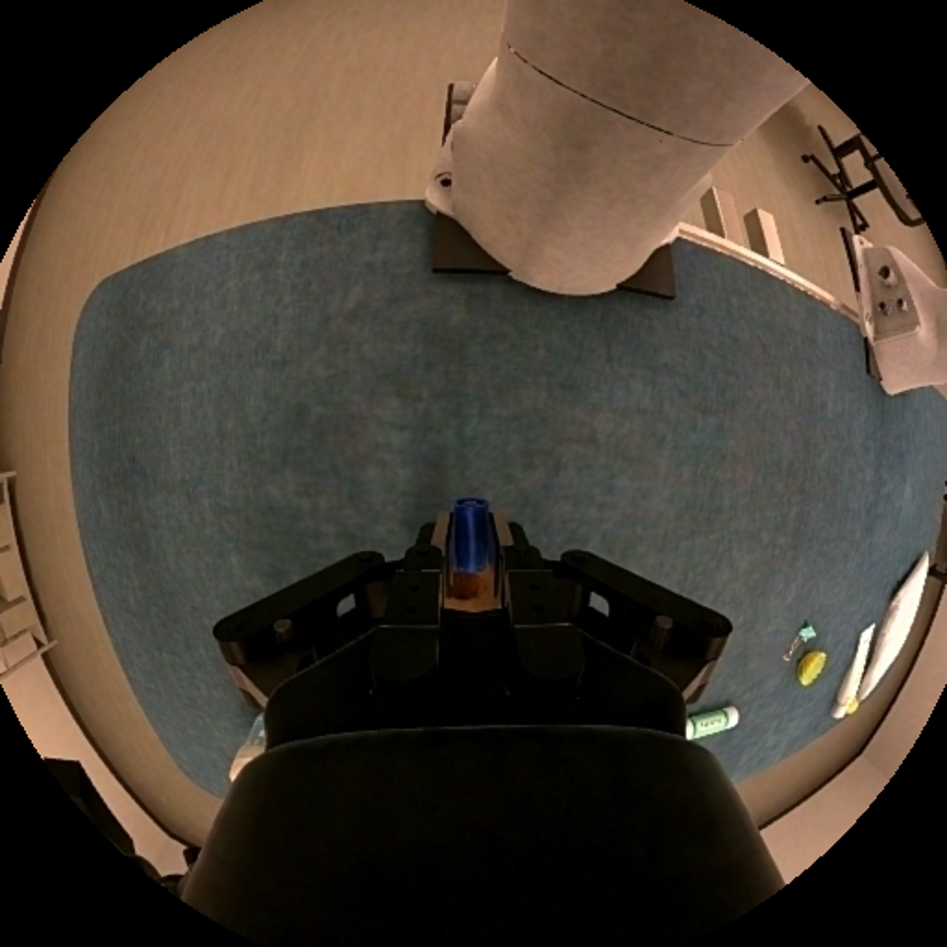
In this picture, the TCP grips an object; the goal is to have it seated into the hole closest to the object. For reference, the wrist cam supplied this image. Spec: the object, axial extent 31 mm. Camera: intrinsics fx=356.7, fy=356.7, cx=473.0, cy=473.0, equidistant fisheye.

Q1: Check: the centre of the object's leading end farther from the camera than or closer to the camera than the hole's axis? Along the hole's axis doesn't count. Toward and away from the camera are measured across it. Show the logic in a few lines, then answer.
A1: Leading end at (471, 566), hole at (462, 584)
Gap along the axis ≈ 15.1 mm
Pushed straight in, it lands at (469, 589)
Its miss has a component of 3.7 px closer to the camera
Scale that way ≈ 1.38 px/mm
Offset = 3.7 / 1.38 = 2.7 mm
=> Closer
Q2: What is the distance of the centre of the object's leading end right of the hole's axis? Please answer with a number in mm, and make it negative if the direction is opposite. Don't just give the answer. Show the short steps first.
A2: Leading end at (471, 566), hole at (462, 584)
Gap along the axis ≈ 15.1 mm
Pushed straight in, it lands at (469, 589)
Its miss has a component of 6.7 px right
Scale that way ≈ 2.03 px/mm
Offset = 6.7 / 2.03 = 3.3 mm
=> 3.3
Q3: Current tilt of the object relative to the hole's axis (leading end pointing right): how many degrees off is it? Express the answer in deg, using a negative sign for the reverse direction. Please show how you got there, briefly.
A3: Leading end at (471, 566)
30 mm back along its center line: (470, 504)
If it were straight, that would be at (475, 511)
The difference has a component of 5.1 px left
At about 2.33 px/mm, that's 5.1 / 2.33 = 2.2 mm
Its back end leans asin(2.2 / 30) = 4° that way, so its leading end points right
=> 4
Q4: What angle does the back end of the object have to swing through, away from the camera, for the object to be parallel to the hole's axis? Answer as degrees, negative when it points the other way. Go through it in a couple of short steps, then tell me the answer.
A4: Leading end at (471, 566)
30 mm back along its center line: (470, 504)
If it were straight, that would be at (475, 511)
The difference has a component of 8.8 px farther from the camera
At about 1.2 px/mm, that's 8.8 / 1.2 = 7.3 mm
Its back end leans asin(7.3 / 30) = 14° that way, so its leading end points closer to the camera
=> -14
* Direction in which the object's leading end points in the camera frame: [0.00, 0.98, 0.19]
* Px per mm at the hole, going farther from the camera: 1.4
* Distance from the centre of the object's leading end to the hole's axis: 4.2 mm
